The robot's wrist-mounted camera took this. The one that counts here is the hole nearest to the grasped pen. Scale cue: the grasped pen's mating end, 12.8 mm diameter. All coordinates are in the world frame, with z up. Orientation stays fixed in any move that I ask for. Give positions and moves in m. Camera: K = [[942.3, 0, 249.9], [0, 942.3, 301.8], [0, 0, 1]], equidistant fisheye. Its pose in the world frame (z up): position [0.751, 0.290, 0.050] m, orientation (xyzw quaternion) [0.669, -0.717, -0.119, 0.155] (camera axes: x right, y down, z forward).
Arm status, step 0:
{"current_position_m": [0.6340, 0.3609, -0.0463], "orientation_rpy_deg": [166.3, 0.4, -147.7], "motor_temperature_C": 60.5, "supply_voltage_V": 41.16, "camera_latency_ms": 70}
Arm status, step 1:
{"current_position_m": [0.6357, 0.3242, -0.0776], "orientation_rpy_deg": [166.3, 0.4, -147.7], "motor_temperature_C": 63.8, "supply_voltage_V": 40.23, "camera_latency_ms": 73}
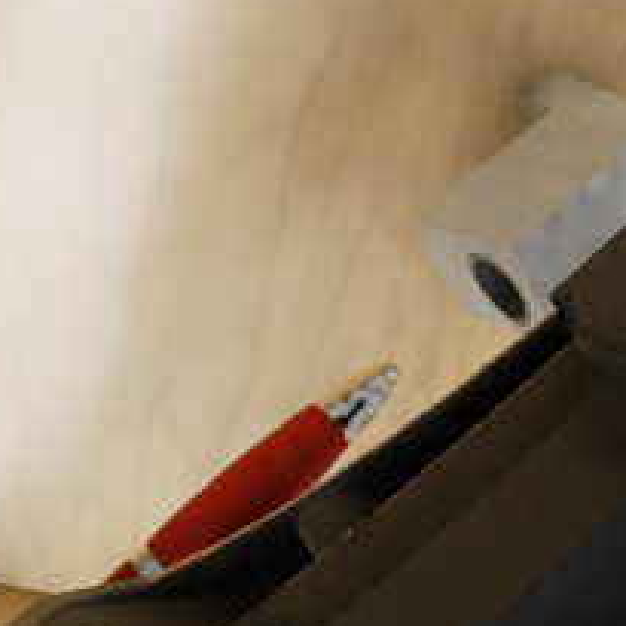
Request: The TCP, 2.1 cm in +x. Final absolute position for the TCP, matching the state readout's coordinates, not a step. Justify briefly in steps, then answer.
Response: Now at [0.6357, 0.3242, -0.0776]
Move by [0.0210, 0.0000, 0.0000]
x: 0.6357 + 0.0210 = 0.6567
y: 0.3242 + 0.0000 = 0.3242
z: -0.0776 + 0.0000 = -0.0776
Answer: [0.6567, 0.3242, -0.0776]
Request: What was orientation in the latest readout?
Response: [166.3, 0.4, -147.7]
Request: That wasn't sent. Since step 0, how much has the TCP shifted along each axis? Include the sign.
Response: [0.0017, -0.0367, -0.0313]
